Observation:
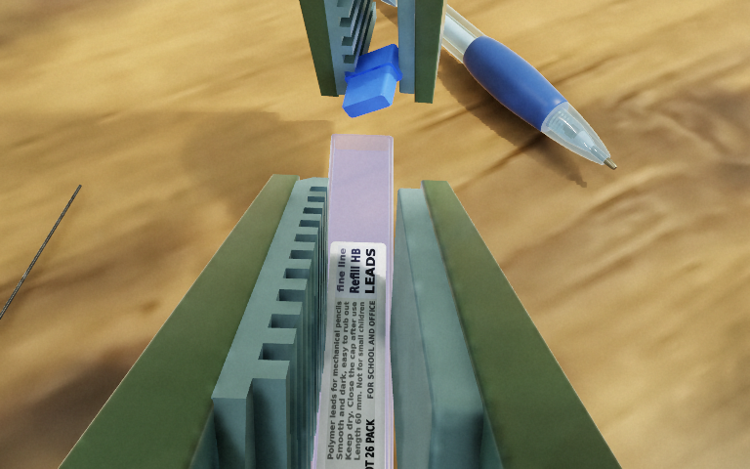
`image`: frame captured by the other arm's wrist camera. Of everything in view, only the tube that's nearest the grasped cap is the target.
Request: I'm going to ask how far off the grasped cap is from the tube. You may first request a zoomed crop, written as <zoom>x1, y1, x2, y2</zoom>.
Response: <zoom>270, 20, 430, 180</zoom>
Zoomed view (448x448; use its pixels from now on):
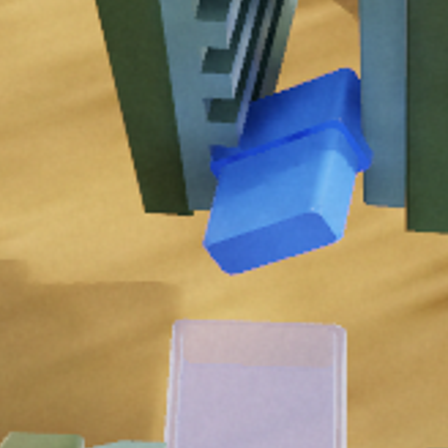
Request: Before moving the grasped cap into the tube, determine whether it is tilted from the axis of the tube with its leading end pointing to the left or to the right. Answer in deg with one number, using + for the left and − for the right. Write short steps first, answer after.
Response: Leading end at [270, 244]
10 mm back along its center line: [295, 139]
If it were straight, that would be at [274, 136]
The difference has a component of 21.6 px to the right
At about 14.74 px/mm, that's 21.6 / 14.74 = 1.5 mm
Its rear end leans asin(1.5 / 10) = 9° that way, so its leading end points to the left
=> 9
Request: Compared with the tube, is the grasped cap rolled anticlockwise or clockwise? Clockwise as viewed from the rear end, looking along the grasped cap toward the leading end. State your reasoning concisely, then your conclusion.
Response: Across its leading end, its midline runs from [211, 263] to [332, 224]
Matched to the tube, that would run from [200, 233] to [342, 254]
So it's rolled about 33° clockwise
=> clockwise
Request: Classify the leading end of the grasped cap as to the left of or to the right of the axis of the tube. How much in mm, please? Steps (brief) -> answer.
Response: Leading end at [270, 244], tube at [258, 346]
Gap along the axis ≈ 8.7 mm
Pushed straight in, it lands at [268, 346]
Its miss has a component of 9.2 px to the right
Scale that way ≈ 16.16 px/mm
Offset = 9.2 / 16.16 = 0.6 mm
=> right, 0.6 mm
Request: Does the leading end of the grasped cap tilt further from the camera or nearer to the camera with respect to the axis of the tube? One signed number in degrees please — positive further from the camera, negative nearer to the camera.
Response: 0
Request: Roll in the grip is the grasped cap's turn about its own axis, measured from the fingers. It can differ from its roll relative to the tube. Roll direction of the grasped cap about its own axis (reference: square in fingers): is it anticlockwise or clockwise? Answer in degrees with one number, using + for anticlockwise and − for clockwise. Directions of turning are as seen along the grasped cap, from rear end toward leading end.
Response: -28
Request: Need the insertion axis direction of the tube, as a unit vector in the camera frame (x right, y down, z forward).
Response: [-0.01, 0.84, -0.54]
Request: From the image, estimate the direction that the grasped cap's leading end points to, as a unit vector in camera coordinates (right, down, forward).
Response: [-0.16, 0.83, -0.54]
